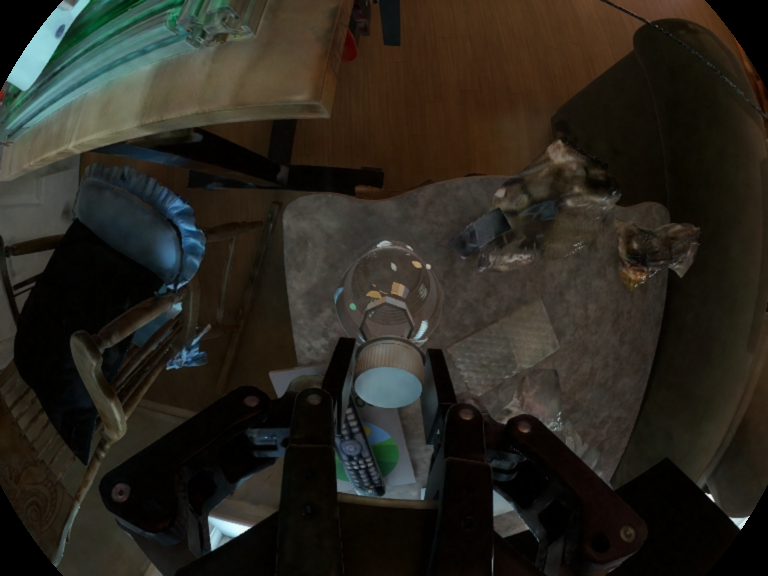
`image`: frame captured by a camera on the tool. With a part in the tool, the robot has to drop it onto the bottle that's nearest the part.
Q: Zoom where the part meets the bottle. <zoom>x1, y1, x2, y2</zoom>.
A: <zoom>340, 280, 490, 430</zoom>
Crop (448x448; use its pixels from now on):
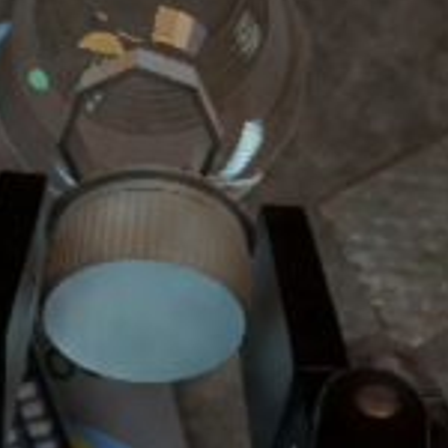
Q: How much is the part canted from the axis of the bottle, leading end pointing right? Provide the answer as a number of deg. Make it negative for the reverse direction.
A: 1
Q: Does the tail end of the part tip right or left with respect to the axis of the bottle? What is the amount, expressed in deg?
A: 1 deg left
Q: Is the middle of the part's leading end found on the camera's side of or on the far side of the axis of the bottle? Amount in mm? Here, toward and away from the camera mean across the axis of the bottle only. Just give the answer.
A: 11.9 mm to the far side
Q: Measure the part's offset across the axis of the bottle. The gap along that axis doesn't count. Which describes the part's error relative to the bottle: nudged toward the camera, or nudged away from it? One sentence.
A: It's nudged away from the camera.
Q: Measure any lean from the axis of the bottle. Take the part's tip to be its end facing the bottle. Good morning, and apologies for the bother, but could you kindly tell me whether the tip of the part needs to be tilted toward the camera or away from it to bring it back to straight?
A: Away
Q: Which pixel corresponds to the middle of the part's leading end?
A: (149, 241)
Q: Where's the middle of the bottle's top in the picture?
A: (139, 145)
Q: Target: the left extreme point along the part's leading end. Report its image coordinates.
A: (44, 233)
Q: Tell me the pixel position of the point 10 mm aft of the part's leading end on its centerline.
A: (146, 294)
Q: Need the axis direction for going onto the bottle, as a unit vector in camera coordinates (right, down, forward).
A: [0.04, -0.20, 0.98]
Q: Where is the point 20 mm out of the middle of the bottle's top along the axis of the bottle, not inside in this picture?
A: (134, 196)
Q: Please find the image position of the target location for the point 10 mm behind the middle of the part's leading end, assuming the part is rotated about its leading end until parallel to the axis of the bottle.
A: (148, 273)
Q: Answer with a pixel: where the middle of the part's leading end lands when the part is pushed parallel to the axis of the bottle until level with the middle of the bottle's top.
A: (150, 219)
